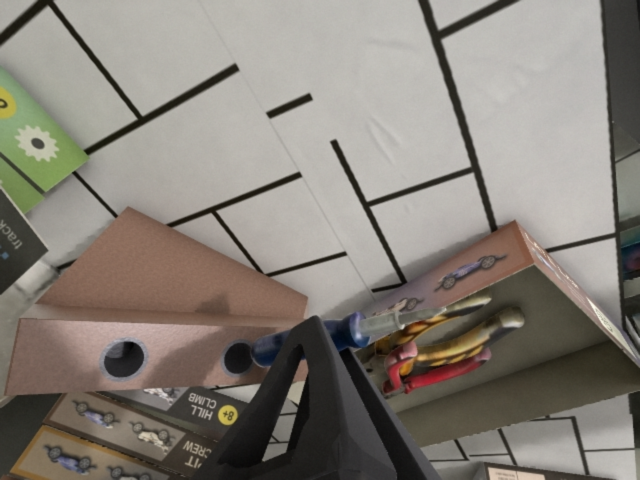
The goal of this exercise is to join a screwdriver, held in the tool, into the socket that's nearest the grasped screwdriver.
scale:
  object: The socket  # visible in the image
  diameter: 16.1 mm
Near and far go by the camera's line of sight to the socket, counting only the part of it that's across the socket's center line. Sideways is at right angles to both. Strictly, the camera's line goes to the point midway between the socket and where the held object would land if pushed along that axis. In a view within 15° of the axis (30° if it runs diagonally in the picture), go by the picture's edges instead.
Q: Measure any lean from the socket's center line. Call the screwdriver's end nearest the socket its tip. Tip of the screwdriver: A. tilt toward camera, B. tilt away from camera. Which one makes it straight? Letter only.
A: B
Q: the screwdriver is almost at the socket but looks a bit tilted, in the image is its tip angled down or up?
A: its tip is angled down.
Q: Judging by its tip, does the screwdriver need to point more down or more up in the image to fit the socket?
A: up
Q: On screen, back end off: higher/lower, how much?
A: Higher, 24.2°
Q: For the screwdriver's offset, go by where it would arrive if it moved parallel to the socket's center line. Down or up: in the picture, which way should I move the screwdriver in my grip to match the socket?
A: down
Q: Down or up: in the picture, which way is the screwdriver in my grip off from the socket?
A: up
